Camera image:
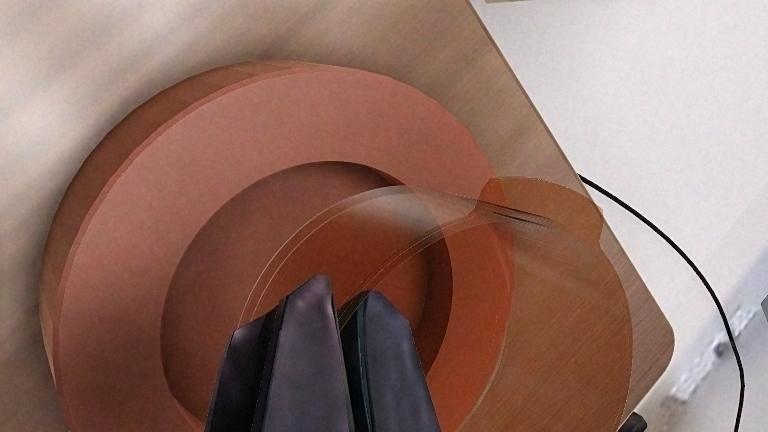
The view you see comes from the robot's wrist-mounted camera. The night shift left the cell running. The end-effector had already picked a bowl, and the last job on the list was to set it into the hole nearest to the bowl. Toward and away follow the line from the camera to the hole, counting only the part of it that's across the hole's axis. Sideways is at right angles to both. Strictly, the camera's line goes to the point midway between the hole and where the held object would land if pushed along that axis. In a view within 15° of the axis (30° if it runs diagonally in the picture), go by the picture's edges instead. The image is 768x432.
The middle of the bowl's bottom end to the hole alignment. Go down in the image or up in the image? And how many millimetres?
down, 5.1 mm

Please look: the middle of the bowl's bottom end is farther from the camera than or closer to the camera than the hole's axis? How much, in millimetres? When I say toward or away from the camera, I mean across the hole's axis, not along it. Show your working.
Leading end at (384, 341), hole at (321, 317)
Gap along the axis ≈ 21.0 mm
Pushed straight in, it lands at (346, 312)
Its miss has a component of 16.8 px farther from the camera
Scale that way ≈ 3.13 px/mm
Offset = 16.8 / 3.13 = 5.4 mm
So: farther, 5.4 mm

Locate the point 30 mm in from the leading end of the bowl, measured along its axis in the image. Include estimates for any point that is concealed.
(455, 394)

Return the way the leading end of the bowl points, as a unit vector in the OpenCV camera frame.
[-0.49, -0.23, 0.84]

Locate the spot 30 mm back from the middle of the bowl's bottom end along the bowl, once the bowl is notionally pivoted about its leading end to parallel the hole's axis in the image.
(454, 394)
